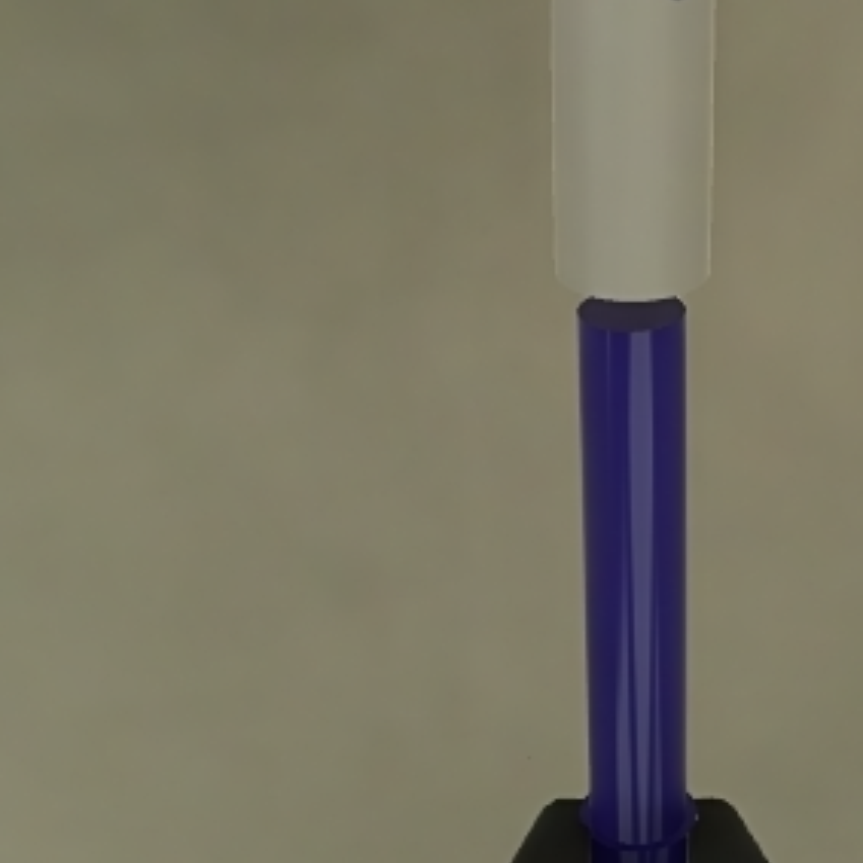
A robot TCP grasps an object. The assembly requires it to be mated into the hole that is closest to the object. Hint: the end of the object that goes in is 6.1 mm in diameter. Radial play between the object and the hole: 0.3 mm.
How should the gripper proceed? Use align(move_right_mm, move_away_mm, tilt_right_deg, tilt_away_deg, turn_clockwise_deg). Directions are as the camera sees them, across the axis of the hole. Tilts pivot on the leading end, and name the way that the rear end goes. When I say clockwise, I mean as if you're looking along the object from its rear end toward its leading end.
align(0.0, -1.9, -1, 0, 0)

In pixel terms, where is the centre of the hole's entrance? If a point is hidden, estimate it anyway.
(632, 270)

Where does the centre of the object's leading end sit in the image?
(631, 309)

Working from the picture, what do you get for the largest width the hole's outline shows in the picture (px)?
129

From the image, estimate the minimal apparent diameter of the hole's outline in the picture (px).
49

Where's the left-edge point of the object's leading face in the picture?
(576, 310)

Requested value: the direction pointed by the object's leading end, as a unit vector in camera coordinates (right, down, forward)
[-0.02, -0.94, -0.34]

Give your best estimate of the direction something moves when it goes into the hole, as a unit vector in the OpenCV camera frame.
[-0.01, -0.94, -0.34]

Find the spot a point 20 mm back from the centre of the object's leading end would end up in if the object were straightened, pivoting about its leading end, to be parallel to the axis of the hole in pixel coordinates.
(630, 610)

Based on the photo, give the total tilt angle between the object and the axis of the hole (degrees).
1.0
